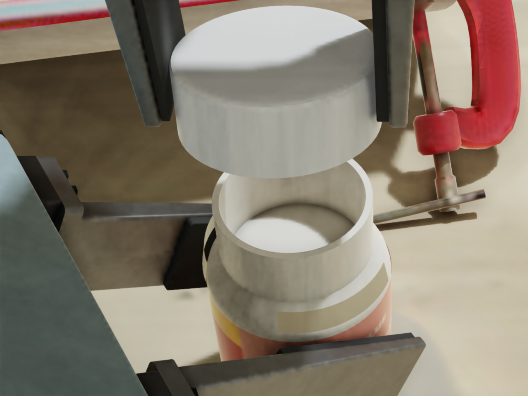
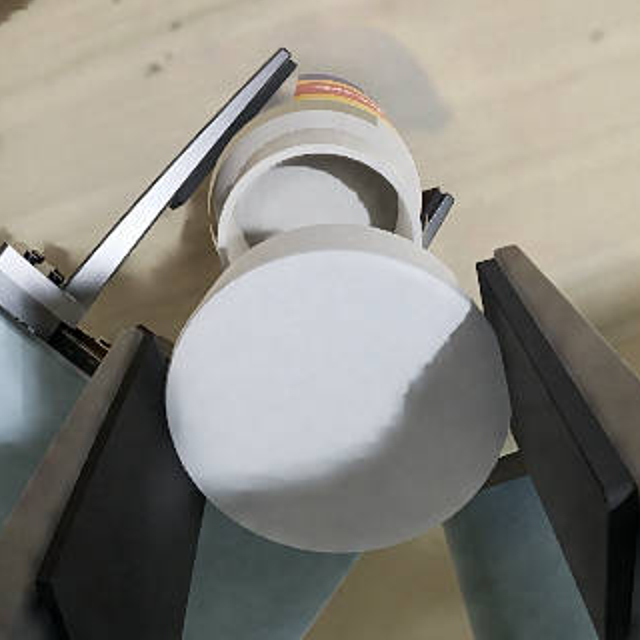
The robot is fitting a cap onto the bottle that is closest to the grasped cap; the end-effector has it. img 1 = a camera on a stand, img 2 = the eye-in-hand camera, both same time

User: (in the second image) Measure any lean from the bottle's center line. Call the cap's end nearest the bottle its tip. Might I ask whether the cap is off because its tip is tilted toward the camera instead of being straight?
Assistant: No

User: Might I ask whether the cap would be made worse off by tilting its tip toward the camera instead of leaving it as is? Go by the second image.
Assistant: No

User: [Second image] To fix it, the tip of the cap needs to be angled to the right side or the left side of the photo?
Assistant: It needs to be angled to the left side.

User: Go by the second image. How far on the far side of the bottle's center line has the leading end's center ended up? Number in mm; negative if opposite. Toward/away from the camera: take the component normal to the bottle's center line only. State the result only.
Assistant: 8.6

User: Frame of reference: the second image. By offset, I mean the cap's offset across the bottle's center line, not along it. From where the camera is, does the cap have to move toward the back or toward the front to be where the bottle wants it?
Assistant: front
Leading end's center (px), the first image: [279, 119]
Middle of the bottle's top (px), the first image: [291, 196]
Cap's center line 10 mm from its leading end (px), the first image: [277, 85]
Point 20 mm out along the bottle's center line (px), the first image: [286, 146]
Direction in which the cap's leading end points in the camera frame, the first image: [0.07, 0.81, 0.59]
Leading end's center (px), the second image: [338, 369]
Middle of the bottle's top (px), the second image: [320, 245]
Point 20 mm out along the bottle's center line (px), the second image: [321, 283]
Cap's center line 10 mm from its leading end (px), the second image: [338, 393]
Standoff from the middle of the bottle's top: 38.0 mm
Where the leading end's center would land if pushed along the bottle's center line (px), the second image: [331, 279]
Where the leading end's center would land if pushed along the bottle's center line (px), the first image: [290, 219]

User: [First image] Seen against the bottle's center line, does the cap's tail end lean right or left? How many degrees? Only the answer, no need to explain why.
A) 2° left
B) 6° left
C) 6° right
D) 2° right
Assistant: D

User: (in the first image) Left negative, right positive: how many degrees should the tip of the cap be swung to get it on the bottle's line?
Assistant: 2°

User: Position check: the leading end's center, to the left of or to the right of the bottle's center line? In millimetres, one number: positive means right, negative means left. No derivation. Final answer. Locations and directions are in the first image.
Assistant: -1.1

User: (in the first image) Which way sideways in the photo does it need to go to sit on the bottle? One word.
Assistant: right
